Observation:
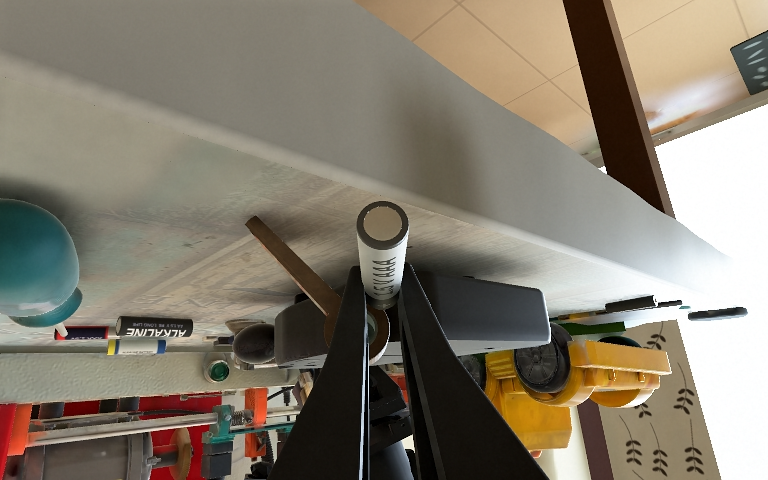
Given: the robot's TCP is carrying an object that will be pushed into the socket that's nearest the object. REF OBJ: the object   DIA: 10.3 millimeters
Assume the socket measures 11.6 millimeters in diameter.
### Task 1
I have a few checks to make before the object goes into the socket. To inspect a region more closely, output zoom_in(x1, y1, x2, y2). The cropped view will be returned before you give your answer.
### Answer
zoom_in(330, 220, 490, 380)
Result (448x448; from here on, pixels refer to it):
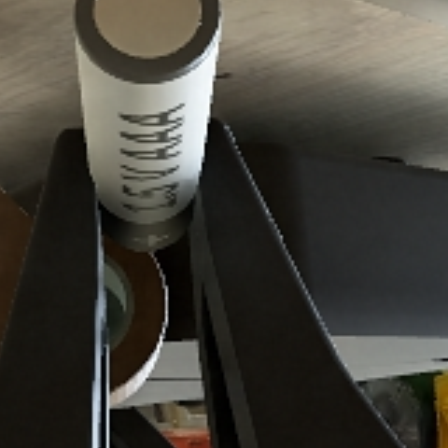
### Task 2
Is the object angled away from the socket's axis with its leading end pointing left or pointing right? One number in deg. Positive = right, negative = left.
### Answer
1
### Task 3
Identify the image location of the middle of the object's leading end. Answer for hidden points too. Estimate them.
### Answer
[144, 207]
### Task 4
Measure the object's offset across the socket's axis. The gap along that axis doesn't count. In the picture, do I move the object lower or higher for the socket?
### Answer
Move it lower in the picture.
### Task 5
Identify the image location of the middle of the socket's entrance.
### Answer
[75, 304]
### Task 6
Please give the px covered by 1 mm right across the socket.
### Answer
8.7
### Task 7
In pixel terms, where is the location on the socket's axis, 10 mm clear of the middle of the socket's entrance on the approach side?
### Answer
[71, 293]
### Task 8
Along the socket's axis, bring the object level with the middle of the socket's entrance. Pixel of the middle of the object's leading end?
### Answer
[142, 241]
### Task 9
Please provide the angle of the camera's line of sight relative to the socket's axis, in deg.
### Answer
7 degrees
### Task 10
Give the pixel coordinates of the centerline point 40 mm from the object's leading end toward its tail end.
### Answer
[147, 34]
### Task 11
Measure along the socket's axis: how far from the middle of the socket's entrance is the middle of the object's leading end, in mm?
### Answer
Hard to tell from nearly end-on: about 14 to 29 mm. A look from the side would help.
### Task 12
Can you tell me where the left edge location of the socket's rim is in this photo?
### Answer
[24, 304]
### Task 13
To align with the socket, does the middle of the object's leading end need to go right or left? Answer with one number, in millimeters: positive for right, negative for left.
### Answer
-7.6
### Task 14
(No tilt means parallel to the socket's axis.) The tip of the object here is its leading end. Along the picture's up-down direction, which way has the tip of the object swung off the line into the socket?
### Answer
Downward
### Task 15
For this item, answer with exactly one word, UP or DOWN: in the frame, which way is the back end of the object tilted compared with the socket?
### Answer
UP
